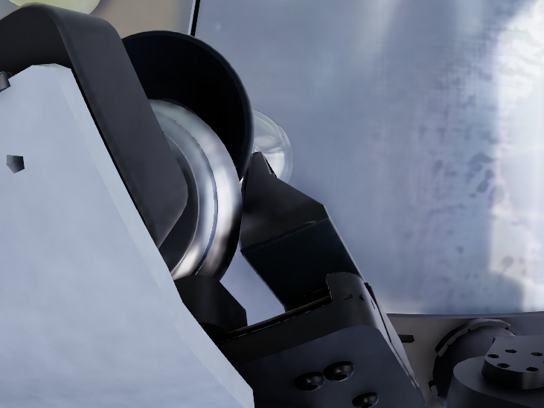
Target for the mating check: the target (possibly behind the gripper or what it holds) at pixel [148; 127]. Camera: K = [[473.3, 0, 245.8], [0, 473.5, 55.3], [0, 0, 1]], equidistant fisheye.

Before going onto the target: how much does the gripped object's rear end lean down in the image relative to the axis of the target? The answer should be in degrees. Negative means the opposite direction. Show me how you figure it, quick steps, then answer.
Leading end at (133, 209)
10 mm back along its center line: (114, 205)
If it were straight, that would be at (119, 210)
The difference has a component of 3.9 px up in the image
At about 3.8 px/mm, that's 3.9 / 3.8 = 1.0 mm
Its rear end leans asin(1.0 / 10) = 6° that way, so its leading end points down in the image
=> -6

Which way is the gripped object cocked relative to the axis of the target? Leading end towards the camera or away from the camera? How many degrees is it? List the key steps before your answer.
If it were straight, the gripped object would be seen about 23° from end-on
It's seen about 30° from end-on
Its rear end leans 30 - 23 = 7° away from the camera, so its leading end points towards the camera
=> Towards, 7 degrees

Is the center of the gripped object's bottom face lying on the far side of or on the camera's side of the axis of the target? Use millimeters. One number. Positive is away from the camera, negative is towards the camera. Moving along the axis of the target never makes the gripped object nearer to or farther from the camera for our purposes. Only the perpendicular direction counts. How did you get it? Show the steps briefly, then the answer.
Leading end at (133, 209), target at (148, 127)
Gap along the axis ≈ 8.0 mm
Pushed straight on, it lands at (144, 208)
Its miss has a component of 3.9 px towards the camera
Scale that way ≈ 3.17 px/mm
Offset = 3.9 / 3.17 = 1.2 mm
=> -1.2
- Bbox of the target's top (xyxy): [60, 28, 252, 231]
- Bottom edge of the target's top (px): (138, 231)
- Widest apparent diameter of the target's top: 204 px
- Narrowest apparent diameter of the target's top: 190 px
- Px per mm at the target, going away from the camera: 3.1
